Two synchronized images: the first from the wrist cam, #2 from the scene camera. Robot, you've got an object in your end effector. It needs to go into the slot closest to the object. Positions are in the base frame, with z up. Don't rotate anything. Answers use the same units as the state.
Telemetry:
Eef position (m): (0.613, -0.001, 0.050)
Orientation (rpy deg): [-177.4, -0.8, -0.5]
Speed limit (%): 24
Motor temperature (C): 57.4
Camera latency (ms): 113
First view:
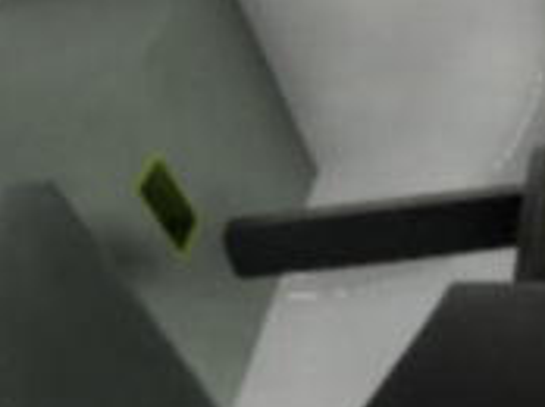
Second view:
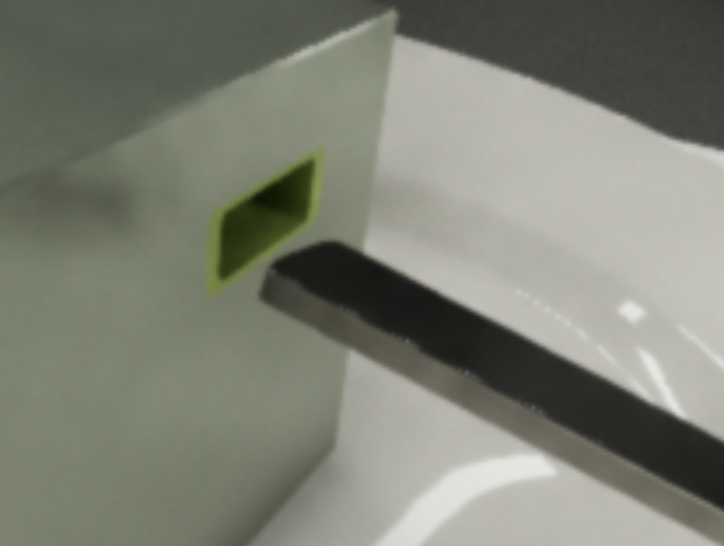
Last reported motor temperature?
57.4 C
